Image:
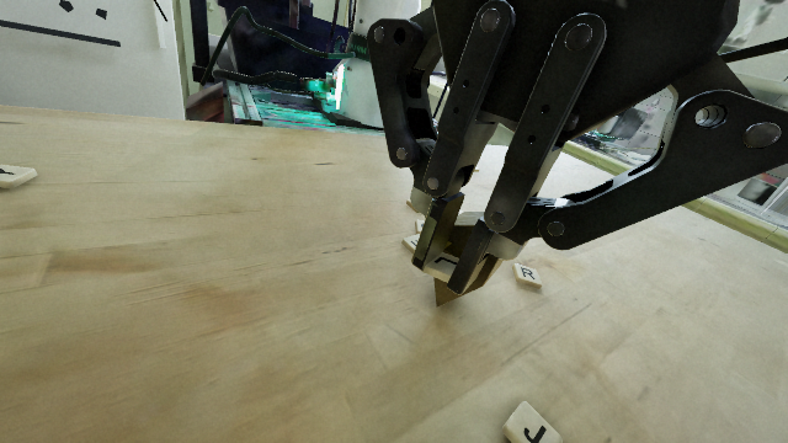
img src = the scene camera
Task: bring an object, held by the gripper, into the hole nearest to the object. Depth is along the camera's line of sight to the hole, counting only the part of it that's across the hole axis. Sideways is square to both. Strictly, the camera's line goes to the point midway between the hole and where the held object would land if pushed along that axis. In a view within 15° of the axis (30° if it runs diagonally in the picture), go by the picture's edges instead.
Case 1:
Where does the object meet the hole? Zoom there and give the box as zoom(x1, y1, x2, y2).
zoom(390, 210, 520, 340)
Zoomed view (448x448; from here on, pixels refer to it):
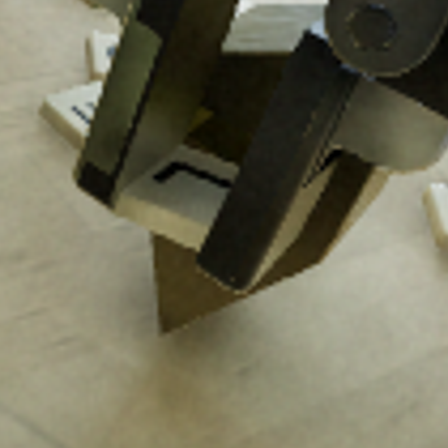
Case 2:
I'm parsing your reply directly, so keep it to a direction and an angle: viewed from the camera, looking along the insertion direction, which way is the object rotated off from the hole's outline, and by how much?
counterclockwise 14°
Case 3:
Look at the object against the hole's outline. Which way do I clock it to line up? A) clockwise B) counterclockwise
A
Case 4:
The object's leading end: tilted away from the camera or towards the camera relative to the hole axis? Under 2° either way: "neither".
neither
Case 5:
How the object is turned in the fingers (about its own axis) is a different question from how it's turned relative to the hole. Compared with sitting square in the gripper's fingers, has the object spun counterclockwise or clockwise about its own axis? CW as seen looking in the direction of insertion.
Counterclockwise
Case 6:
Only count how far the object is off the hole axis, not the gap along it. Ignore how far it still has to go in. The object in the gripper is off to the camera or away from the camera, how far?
Away from the camera, 4 mm.
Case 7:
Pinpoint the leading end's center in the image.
(222, 170)
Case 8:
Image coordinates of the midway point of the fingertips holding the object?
(180, 209)
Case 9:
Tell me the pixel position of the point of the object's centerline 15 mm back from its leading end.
(175, 210)
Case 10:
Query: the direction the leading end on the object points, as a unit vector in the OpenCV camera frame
[0.60, -0.28, 0.75]
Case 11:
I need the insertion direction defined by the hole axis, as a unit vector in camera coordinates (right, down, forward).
[0.60, -0.28, 0.75]
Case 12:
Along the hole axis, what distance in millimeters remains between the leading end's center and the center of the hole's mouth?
1 mm
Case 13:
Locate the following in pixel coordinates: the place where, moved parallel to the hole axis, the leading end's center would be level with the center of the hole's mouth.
(227, 166)
